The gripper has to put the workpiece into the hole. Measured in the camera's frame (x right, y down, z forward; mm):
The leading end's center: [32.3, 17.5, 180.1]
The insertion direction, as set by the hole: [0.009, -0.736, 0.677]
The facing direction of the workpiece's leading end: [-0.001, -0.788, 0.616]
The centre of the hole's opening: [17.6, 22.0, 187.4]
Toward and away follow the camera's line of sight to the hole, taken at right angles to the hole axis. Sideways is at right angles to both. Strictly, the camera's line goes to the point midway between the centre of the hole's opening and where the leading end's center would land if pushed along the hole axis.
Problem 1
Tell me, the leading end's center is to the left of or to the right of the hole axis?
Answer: right
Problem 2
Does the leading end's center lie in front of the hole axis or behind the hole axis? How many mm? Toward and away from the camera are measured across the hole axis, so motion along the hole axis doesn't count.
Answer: 6 mm in front
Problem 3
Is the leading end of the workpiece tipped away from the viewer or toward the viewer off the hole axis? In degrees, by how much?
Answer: 5° toward
